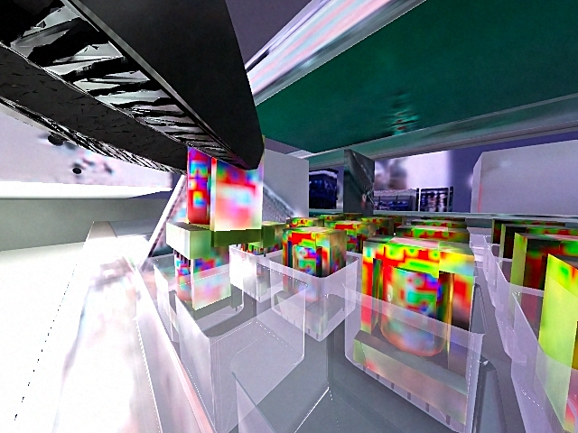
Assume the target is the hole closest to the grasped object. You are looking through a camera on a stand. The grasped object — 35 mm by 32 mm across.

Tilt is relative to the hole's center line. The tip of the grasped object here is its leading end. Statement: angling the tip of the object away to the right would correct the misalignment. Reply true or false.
true
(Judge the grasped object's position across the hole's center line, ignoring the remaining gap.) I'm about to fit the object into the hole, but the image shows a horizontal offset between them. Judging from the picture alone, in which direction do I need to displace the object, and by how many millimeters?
Right, 7.6 mm.
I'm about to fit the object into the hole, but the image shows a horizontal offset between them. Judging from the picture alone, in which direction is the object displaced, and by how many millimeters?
Left, 7.6 mm.
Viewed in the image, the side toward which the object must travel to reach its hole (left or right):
Right
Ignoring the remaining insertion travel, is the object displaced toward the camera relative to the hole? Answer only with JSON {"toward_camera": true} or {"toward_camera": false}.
{"toward_camera": false}
